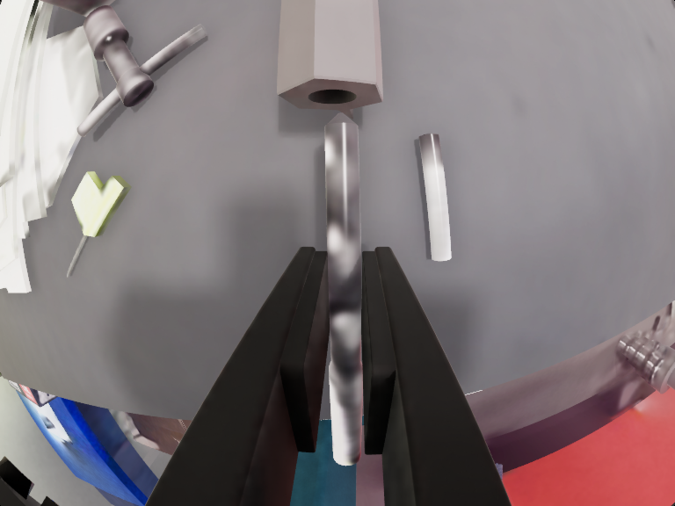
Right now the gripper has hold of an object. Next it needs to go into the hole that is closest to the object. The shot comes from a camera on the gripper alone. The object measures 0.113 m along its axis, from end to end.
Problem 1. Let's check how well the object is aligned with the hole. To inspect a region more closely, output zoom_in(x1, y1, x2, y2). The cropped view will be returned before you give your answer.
zoom_in(260, 50, 470, 260)
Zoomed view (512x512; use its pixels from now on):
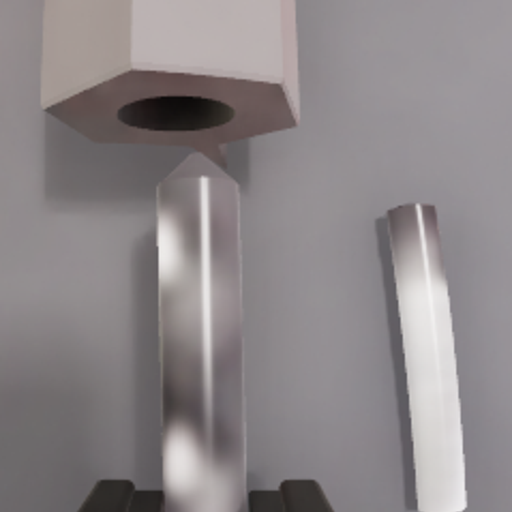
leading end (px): [196, 153]
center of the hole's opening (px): [175, 114]
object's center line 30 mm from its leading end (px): [203, 452]
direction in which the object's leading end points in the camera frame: [-0.02, -0.98, -0.21]
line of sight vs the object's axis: 74 degrees
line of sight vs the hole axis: 71 degrees
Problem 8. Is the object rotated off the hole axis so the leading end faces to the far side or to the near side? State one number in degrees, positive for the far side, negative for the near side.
0
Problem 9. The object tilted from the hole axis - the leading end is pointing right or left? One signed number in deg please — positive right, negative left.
-1
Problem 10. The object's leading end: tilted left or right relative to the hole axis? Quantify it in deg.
left, 1 degree
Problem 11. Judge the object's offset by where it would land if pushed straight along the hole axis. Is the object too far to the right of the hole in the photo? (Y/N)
Y
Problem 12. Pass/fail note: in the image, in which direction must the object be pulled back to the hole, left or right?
Left
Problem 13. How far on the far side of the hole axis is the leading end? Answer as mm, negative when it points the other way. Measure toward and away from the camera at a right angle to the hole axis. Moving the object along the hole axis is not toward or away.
2
